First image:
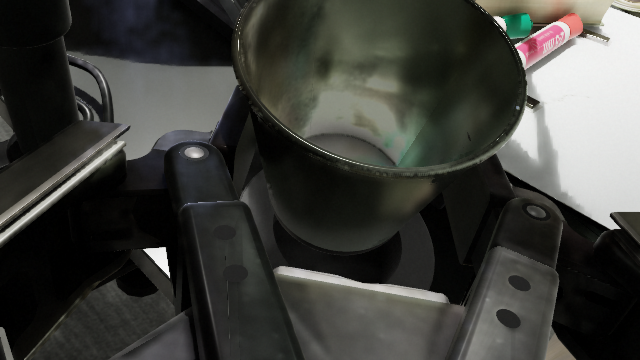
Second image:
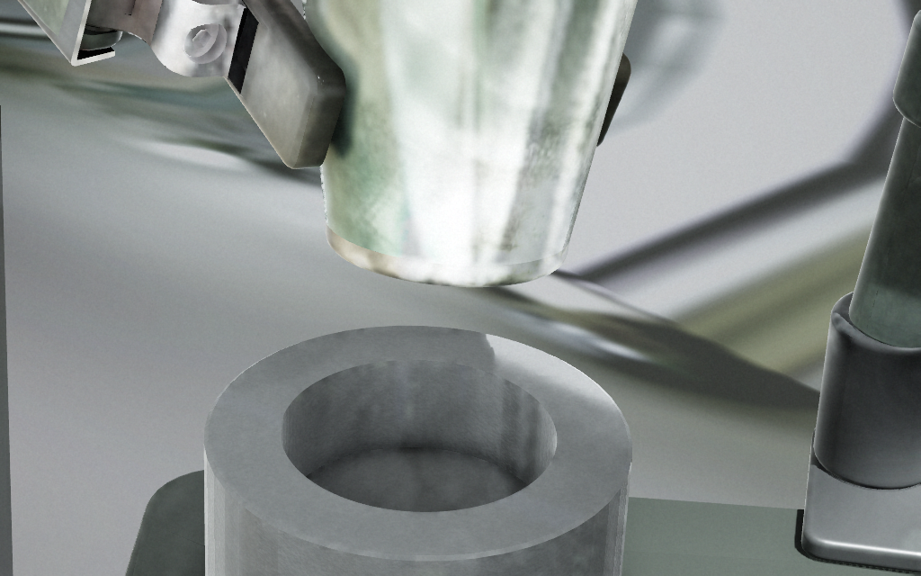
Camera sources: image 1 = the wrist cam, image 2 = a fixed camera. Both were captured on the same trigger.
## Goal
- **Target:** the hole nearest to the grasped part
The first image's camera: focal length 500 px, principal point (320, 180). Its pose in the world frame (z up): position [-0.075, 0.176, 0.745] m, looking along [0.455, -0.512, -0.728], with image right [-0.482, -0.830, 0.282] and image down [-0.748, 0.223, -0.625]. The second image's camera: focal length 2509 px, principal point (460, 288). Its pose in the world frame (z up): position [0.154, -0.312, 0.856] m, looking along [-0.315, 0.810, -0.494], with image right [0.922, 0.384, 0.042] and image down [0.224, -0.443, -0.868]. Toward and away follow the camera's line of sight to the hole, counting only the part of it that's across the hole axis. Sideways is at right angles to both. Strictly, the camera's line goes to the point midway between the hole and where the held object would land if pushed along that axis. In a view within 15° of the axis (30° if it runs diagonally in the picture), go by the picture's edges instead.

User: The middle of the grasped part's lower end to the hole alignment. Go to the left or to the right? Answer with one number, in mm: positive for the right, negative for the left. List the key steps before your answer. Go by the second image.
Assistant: Lower end at (445, 250), hole at (418, 432)
Gap along the axis ≈ 33.3 mm
Pushed straight in, it lands at (439, 395)
Its miss has a component of 18.8 px to the right
Scale that way ≈ 5.04 px/mm
Offset = 18.8 / 5.04 = 3.7 mm
Answer: -3.7

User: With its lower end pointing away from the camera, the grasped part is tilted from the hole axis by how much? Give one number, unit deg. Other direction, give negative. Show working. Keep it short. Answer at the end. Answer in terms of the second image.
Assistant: If it were straight, the grasped part would be seen about 61° from end-on
It's seen about 72° from end-on
Its tail end leans 72 - 61 = 11° further from the camera, so its lower end points nearer to the camera
Answer: -11

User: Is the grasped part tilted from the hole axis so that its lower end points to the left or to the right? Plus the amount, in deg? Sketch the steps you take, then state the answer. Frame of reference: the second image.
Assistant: Lower end at (445, 250)
30 mm back along its center line: (459, 101)
If it were straight, that would be at (451, 111)
The difference has a component of 6.8 px to the right
At about 5.28 px/mm, that's 6.8 / 5.28 = 1.3 mm
Its tail end leans asin(1.3 / 30) = 2° that way, so its lower end points to the left
Answer: Left, 2°

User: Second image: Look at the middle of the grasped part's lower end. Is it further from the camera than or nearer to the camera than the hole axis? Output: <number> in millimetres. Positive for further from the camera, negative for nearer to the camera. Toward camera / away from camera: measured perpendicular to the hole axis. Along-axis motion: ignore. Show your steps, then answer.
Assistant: The second image: lower end at (445, 250), hole at (418, 432)
The first image: lower end at (338, 193), hole at (339, 231)
Let g be the gap along the axis, d the offset away from the second image's camera, and s the offset to the right in the second image
s ≈ 3.7 mm
In the second image it looks 35.4 mm out along the axis: 0.84 g + 0.54 d = 35.4
In the first image it looks 11.1 mm out along the axis: 0.63 g - 0.76 d + 0.17 s = 11.1
Solving: g = 33.3 mm, d = 13.8 mm
Answer: +13.8
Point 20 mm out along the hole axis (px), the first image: (355, 202)
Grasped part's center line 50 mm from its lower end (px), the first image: (369, 90)
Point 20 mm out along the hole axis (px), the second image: (422, 344)
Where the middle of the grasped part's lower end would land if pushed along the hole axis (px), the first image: (311, 245)

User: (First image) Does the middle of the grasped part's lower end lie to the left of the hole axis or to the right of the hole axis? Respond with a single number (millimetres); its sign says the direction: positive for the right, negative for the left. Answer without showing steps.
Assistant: -7.0
